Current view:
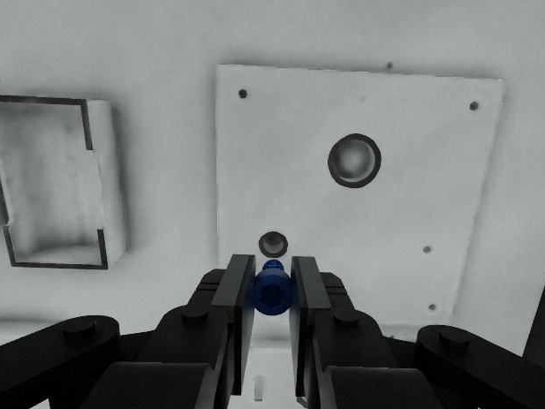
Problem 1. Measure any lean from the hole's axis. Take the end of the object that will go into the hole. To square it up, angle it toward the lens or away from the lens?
Toward the lens
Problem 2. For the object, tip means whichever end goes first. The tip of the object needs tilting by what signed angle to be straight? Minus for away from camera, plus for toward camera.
+10°
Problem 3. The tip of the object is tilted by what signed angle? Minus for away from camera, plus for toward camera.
-10°
